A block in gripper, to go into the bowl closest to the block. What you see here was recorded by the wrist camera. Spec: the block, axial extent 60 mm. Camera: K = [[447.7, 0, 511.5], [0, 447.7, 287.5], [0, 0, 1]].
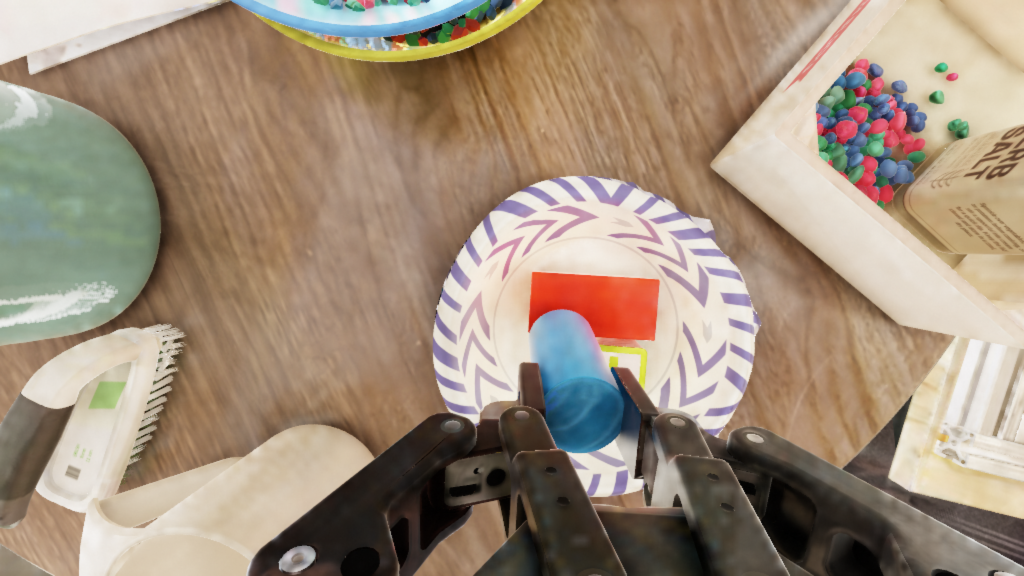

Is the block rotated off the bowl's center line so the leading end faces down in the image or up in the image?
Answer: up
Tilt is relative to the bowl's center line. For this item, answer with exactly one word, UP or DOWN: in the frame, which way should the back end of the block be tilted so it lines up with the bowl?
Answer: UP
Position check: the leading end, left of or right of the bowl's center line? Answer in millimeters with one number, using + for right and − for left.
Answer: -13
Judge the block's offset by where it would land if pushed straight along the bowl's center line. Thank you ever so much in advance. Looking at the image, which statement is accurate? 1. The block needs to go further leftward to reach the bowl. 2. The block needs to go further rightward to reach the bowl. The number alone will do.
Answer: 2
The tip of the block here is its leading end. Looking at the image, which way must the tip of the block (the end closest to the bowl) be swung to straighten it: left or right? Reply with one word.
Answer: right
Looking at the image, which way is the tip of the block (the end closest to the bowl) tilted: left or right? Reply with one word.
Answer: left
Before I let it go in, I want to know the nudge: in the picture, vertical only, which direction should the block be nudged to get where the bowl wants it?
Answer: Down
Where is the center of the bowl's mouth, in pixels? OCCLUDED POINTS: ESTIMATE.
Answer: [588, 343]
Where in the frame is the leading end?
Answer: [560, 339]
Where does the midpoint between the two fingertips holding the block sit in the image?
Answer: [571, 388]
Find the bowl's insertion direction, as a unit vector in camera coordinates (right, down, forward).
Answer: [0.05, -0.08, 1.00]
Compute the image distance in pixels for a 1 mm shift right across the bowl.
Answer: 2.2
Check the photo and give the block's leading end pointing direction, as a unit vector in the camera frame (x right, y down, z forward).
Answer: [-0.01, -0.31, 0.95]
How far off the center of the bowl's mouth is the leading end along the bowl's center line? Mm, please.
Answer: Hard to tell from nearly end-on: probably 0 to 21 mm. A side view would settle it.
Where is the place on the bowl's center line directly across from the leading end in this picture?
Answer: [590, 345]
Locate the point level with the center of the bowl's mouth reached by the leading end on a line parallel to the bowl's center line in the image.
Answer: [560, 337]
